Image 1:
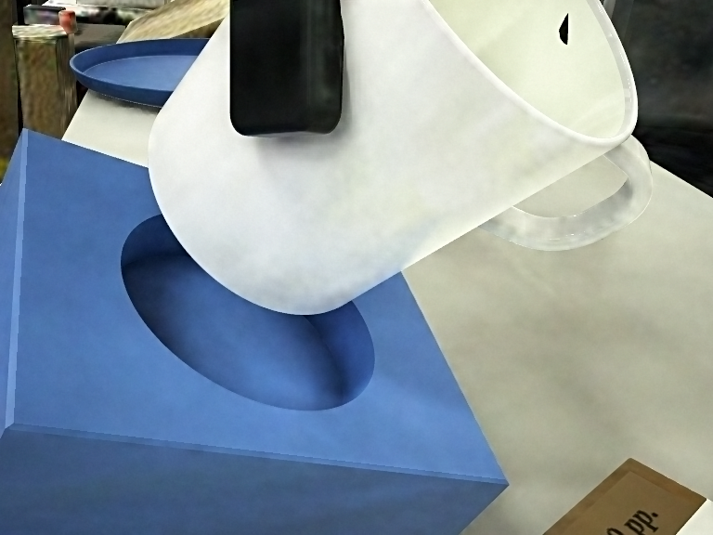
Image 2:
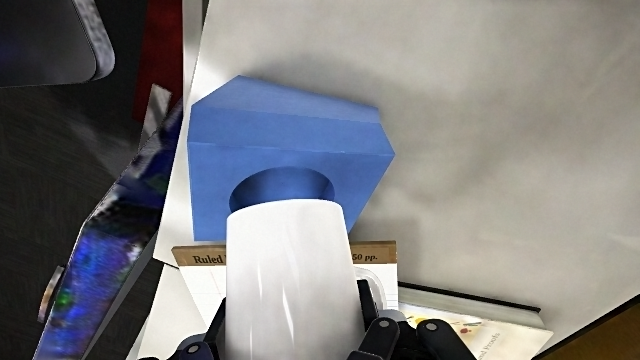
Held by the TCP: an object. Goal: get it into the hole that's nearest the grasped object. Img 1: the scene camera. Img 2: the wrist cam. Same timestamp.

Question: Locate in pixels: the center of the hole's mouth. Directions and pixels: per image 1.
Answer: [256, 301]
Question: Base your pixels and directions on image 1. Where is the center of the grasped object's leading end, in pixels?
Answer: [269, 196]
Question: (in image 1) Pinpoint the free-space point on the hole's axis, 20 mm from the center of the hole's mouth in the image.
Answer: [295, 241]
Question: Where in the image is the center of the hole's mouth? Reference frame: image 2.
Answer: [283, 202]
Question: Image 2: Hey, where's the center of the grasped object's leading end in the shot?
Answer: [285, 214]
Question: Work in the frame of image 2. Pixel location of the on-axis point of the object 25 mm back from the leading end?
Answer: [289, 258]
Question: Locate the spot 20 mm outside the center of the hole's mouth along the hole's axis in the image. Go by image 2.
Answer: [287, 227]
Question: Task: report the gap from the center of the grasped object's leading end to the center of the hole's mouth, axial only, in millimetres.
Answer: 21.1 mm
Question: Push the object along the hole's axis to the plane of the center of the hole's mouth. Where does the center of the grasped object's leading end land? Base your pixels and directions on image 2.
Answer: [281, 187]
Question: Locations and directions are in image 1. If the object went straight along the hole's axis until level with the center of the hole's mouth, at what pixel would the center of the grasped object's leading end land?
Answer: [232, 258]
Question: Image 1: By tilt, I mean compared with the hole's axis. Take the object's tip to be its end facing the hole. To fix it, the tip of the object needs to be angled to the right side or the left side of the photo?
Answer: It needs to be angled to the right side.
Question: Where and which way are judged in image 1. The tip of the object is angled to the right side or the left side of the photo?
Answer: It is angled to the left side.
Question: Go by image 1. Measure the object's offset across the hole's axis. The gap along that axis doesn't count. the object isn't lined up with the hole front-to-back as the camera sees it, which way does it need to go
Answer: forward, toward the camera
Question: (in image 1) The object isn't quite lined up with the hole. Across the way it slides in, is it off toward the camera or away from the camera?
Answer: away
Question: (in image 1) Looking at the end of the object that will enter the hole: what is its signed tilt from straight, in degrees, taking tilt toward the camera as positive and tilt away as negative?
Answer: -17°
